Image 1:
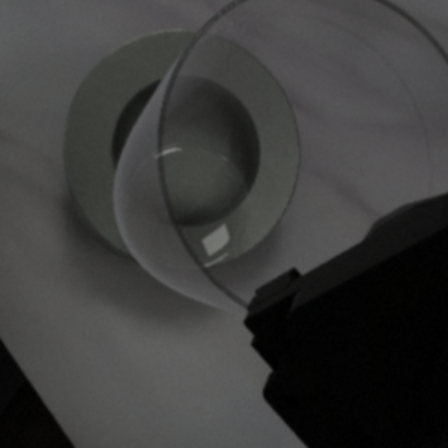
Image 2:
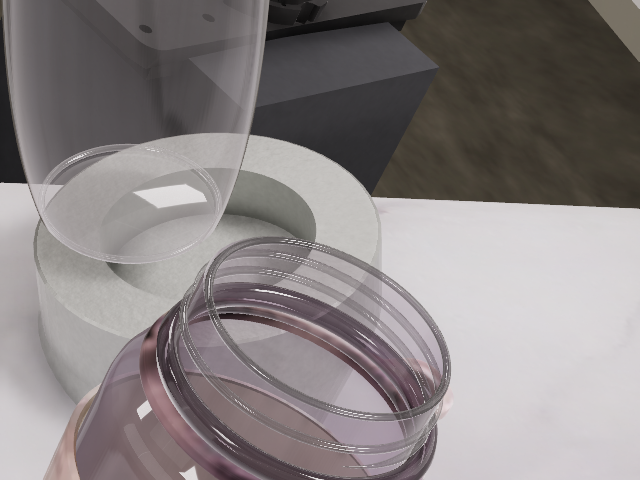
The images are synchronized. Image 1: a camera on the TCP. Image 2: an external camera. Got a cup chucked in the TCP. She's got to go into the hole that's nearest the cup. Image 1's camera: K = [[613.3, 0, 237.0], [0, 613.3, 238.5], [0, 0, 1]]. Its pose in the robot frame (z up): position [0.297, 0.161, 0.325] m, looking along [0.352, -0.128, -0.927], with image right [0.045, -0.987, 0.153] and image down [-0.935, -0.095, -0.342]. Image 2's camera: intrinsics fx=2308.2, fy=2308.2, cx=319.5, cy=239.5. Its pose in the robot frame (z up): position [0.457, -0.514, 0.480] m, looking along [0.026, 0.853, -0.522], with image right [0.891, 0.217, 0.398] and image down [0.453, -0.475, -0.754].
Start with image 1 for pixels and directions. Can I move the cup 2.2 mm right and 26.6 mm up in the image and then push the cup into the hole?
Not yet. Swing the cup's tail end 5.6 degrees down in the image, pivoting on its leading end. Then make that move, and push it straight in.
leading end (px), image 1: [187, 206]
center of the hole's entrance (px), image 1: [188, 152]
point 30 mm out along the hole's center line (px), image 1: [201, 147]
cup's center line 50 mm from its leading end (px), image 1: [215, 196]
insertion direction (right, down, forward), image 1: [-0.28, -0.07, 0.96]
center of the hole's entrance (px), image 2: [207, 232]
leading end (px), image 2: [130, 205]
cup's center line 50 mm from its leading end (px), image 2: [133, 88]
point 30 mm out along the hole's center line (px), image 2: [203, 161]
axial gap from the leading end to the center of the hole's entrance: 7.9 mm
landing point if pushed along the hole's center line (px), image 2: [131, 224]
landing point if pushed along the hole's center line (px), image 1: [184, 206]
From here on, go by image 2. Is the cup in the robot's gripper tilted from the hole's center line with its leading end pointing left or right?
left
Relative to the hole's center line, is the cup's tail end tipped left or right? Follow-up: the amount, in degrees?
right, 5.1 degrees
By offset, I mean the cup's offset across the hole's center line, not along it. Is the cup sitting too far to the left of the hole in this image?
Yes
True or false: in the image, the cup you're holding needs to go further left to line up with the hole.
False
